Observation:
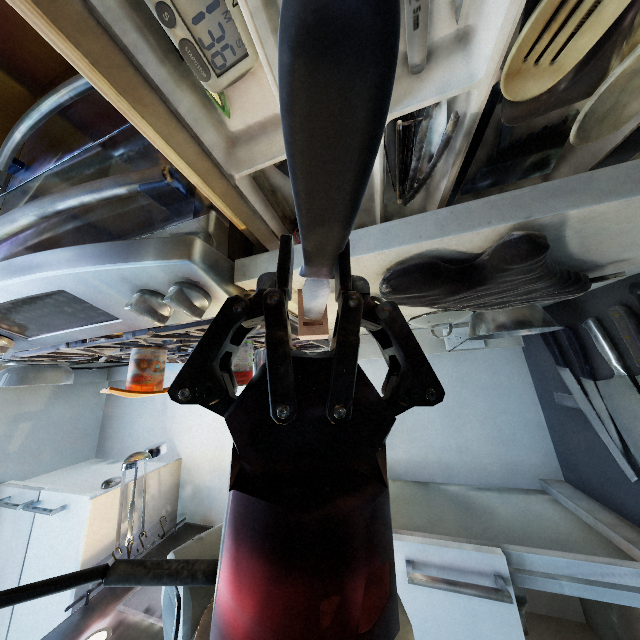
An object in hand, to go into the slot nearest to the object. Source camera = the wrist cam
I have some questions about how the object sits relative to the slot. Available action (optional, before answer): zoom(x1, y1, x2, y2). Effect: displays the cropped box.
zoom(260, 260, 360, 360)
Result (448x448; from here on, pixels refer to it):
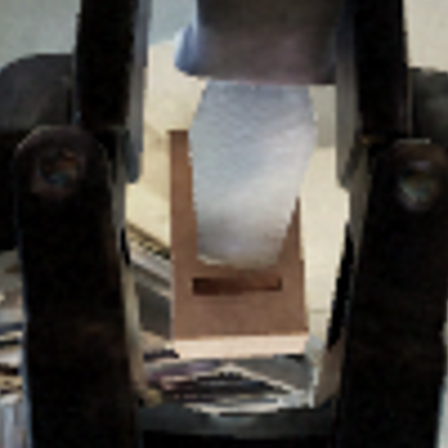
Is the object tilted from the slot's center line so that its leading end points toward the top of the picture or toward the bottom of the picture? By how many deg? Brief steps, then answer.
Leading end at (238, 265)
50 mm back along its center line: (240, 224)
If it were straight, that would be at (239, 222)
The difference has a component of 2.4 px toward the bottom of the picture
At about 3.22 px/mm, that's 2.4 / 3.22 = 0.7 mm
Its back end leans asin(0.7 / 50) = 1° that way, so its leading end points toward the top of the picture
Final answer: 1° up
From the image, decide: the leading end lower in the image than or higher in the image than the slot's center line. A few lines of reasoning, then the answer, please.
Leading end at (238, 265), slot at (236, 284)
Gap along the axis ≈ 6.5 mm
Pushed straight in, it lands at (238, 269)
Its miss has a component of 14.9 px toward the top of the picture
Scale that way ≈ 2.72 px/mm
Offset = 14.9 / 2.72 = 5.5 mm
Final answer: higher
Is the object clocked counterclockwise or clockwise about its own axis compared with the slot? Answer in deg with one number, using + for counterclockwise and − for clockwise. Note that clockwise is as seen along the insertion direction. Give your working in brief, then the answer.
Across its leading end, its midline runs from (217, 264) to (259, 266)
Matched to the slot, that would run from (217, 266) to (259, 264)
So it's rolled about 5° clockwise
Final answer: -5
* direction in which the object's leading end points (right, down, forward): [-0.05, 0.24, 0.97]
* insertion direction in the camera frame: [-0.04, 0.25, 0.97]
